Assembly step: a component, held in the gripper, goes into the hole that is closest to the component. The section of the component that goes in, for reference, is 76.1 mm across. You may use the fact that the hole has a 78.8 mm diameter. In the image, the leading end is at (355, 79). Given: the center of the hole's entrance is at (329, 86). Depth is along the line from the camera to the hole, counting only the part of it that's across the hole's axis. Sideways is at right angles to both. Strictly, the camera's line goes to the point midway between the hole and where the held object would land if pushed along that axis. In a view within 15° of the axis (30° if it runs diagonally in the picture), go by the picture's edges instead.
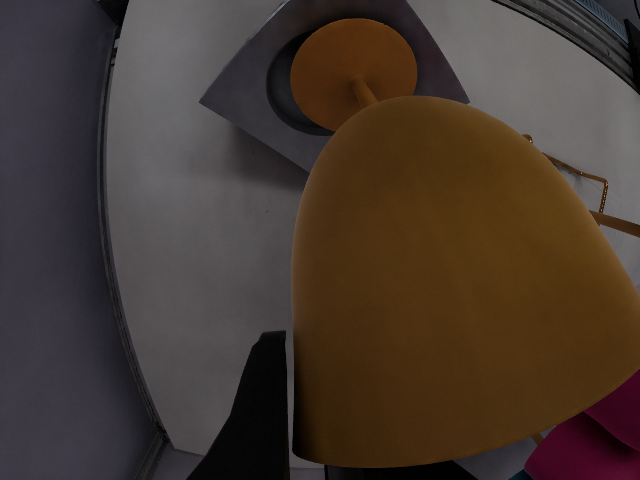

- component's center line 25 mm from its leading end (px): (365, 96)
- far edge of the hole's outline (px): (348, 131)
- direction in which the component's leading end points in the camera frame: [-0.10, -0.80, 0.59]
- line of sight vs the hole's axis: 26°
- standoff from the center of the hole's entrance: 9.9 mm
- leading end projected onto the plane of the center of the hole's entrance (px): (352, 73)

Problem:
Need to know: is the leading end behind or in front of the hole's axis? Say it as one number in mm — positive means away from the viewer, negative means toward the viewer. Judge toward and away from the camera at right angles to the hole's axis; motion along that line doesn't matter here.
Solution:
-3.5

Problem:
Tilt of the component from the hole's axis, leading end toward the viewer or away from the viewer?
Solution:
away

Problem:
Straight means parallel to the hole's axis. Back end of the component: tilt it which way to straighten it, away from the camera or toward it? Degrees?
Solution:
Away from the camera, 2°

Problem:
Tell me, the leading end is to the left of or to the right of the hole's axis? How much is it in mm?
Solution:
16.8 mm right

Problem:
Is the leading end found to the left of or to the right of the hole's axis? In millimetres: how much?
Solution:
16.8 mm right
